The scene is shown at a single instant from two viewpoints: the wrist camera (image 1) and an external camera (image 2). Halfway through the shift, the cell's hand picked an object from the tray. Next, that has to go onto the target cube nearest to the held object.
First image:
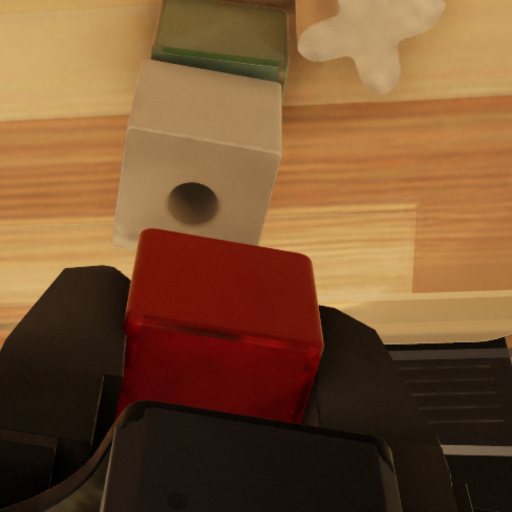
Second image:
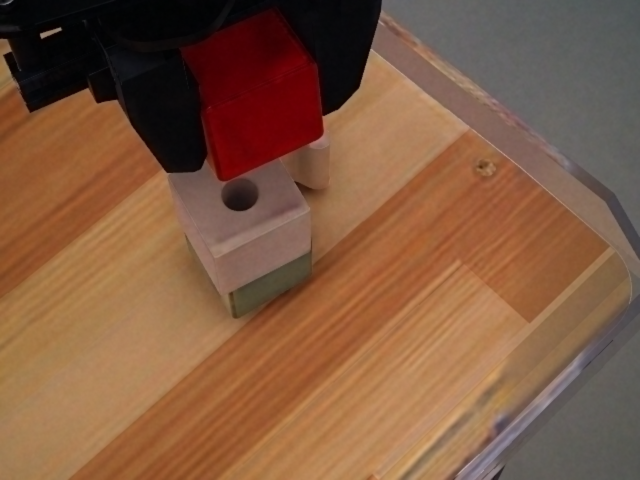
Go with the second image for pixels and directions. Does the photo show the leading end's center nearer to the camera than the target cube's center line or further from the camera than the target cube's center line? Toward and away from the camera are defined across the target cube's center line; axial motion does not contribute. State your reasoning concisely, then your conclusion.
The second image: leading end at (247, 120), target cube at (238, 191)
The first image: leading end at (210, 312), target cube at (193, 202)
Let g be the gap along the axis, d the offset away from the second image's camera, and s the offset to the right in the second image
s ≈ 4.6 mm
In the second image it looks 17.4 mm out along the axis: 0.46 g + 0.89 d - 0.01 s = 17.4
In the first image it looks 18.7 mm out along the axis: 0.56 g - 0.75 d + 0.35 s = 18.7
Solving: g = 33.5 mm, d = 2.3 mm
Answer: further
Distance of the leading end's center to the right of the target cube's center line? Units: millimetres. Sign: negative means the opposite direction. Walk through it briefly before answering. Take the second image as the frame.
Leading end at (247, 120), target cube at (238, 191)
Gap along the axis ≈ 33.6 mm
Pushed straight on, it lands at (253, 181)
Its miss has a component of 16.6 px to the right
Scale that way ≈ 3.63 px/mm
Offset = 16.6 / 3.63 = 4.6 mm
Answer: 4.6
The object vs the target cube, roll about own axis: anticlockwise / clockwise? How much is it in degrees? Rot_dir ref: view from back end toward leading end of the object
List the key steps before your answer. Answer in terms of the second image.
Across its leading end, its midline runs from (195, 143) to (297, 97)
Matched to the target cube, that would run from (195, 144) to (297, 96)
So it's rolled about 1° clockwise
Answer: 1° clockwise
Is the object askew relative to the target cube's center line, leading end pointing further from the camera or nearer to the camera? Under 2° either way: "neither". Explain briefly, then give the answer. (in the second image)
If it were straight, the object would be seen about 30° from end-on
It's seen about 39° from end-on
Its back end leans 39 - 30 = 9° further from the camera, so its leading end points nearer to the camera
Answer: nearer
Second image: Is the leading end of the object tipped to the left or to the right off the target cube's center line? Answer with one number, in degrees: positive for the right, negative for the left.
2
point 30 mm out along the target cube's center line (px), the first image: (182, 297)
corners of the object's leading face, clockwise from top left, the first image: (142, 222), (312, 252), (272, 393), (116, 368)
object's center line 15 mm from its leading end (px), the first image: (209, 361)
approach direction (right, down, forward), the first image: [0.05, -0.64, 0.76]
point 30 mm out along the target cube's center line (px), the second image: (231, 137)
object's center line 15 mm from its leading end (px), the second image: (240, 82)
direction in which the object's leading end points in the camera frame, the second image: [0.06, 0.54, 0.84]
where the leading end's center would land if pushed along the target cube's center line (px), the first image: (218, 204)
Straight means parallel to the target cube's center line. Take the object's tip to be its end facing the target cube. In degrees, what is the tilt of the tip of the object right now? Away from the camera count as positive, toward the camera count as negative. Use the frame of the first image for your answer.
+8°
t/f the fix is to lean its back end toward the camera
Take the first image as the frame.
false
